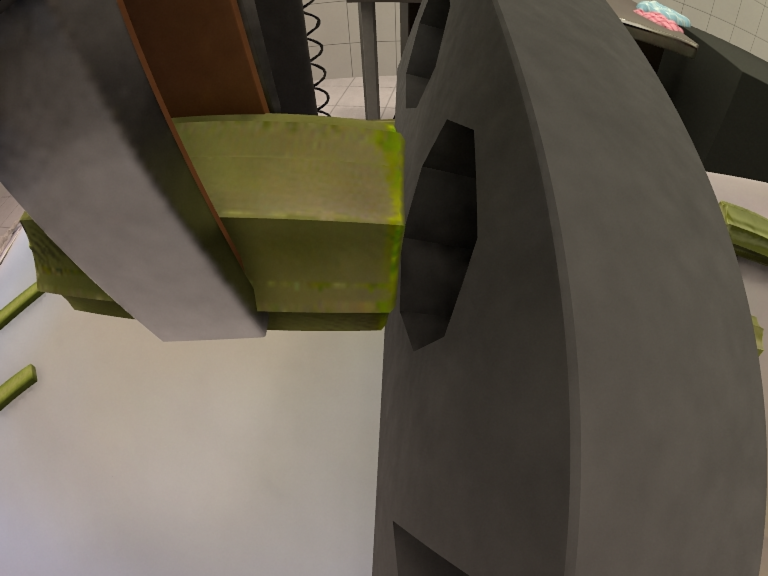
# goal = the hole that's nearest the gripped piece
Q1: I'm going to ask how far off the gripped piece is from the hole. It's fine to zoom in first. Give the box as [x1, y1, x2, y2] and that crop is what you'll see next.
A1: [90, 0, 560, 470]
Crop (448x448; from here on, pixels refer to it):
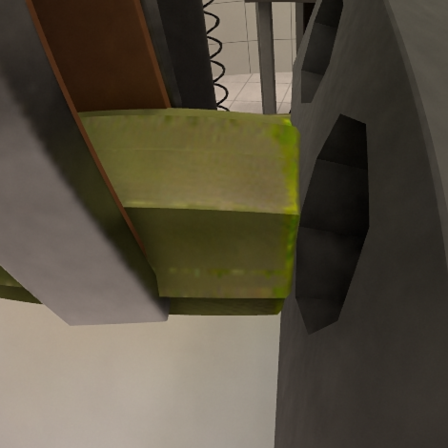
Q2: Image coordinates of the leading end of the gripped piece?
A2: (287, 215)
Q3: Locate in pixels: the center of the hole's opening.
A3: (324, 221)
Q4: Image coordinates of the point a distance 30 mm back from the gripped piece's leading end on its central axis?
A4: (139, 208)
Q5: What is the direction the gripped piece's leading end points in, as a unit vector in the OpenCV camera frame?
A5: [0.99, 0.05, 0.10]
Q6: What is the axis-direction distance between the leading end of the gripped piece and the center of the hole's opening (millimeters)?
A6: 7.7 mm
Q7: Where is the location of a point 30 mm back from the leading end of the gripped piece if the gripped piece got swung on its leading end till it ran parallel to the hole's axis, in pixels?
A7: (137, 193)
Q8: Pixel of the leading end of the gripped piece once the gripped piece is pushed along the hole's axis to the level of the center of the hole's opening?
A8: (324, 221)
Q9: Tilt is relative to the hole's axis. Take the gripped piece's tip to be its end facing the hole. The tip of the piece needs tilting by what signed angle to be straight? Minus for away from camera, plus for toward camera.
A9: -5°
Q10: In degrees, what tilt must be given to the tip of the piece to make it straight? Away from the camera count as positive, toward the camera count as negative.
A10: +5°
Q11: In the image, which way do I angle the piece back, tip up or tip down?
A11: Tip down
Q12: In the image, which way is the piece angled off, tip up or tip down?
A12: Tip up
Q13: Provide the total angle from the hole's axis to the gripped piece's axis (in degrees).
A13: 8°
